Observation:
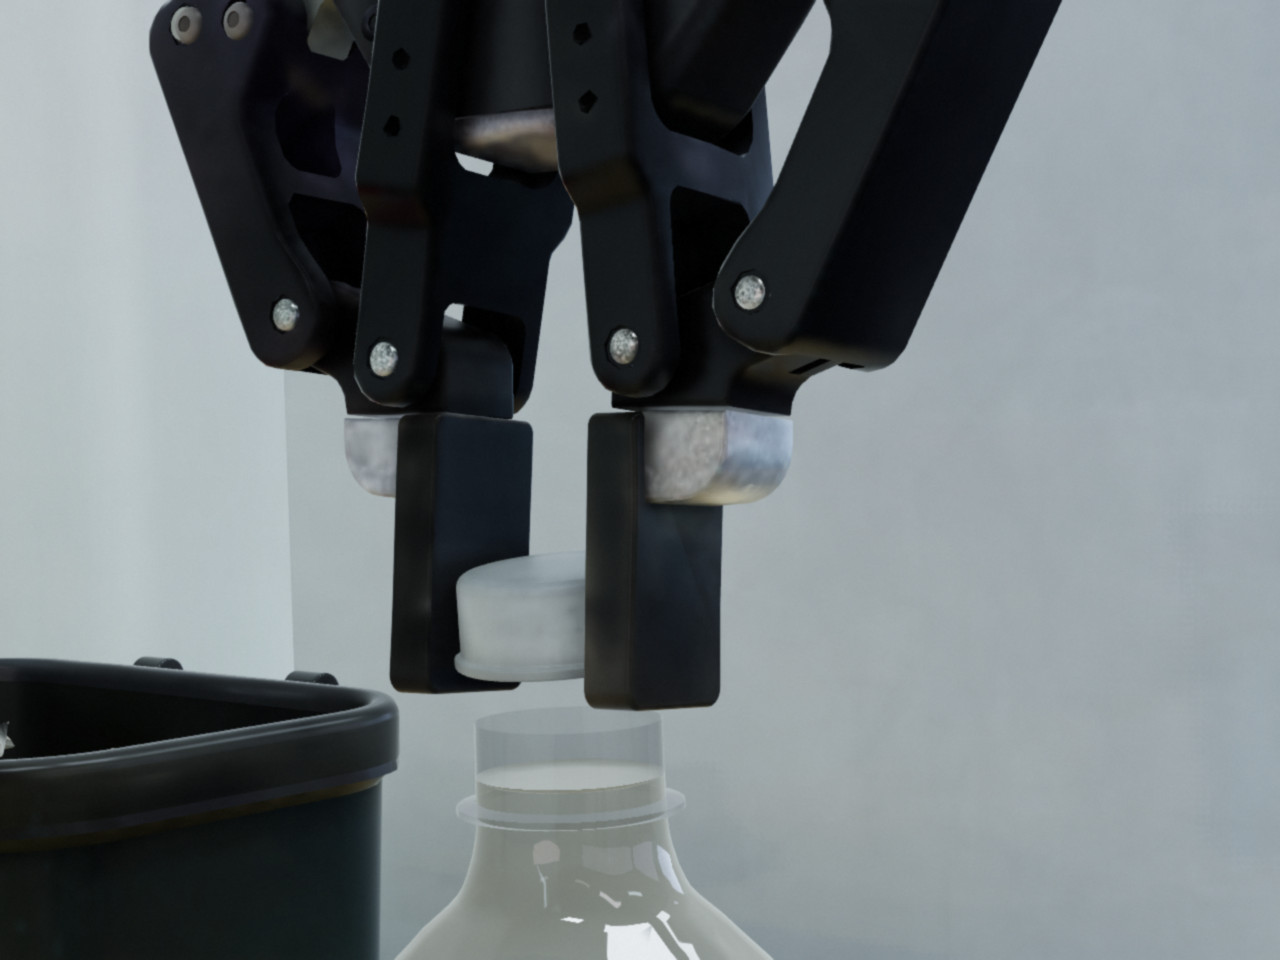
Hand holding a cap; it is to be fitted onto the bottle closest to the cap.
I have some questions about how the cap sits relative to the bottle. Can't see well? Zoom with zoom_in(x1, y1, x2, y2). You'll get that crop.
zoom_in(440, 470, 760, 790)
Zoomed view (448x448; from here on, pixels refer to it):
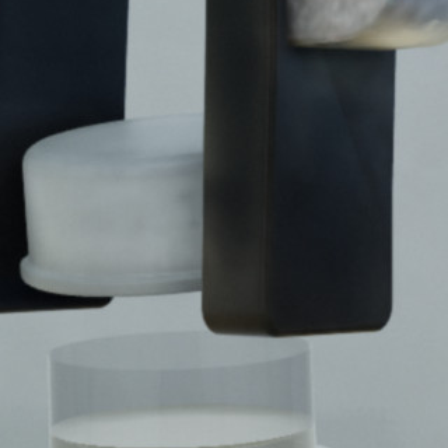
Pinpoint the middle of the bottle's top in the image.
(182, 425)
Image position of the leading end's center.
(174, 262)
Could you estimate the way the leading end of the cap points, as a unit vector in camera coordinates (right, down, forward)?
[0.09, 0.99, 0.13]
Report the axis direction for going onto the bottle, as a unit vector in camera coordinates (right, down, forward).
[0.03, 1.00, 0.04]
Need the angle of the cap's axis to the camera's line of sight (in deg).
79 deg
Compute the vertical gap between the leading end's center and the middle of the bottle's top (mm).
16 mm
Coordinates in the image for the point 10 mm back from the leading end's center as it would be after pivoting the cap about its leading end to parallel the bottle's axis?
(171, 157)
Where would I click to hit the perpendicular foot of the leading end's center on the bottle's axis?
(177, 262)
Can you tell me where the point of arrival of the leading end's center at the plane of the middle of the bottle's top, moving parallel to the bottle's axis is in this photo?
(180, 425)
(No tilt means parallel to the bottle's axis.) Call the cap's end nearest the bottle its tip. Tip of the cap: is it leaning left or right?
Right.
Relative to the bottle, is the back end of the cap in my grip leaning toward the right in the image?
No
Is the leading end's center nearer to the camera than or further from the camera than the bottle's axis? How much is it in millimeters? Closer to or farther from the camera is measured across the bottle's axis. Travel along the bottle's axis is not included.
0 mm
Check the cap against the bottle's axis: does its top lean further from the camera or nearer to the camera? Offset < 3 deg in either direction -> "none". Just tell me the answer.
nearer
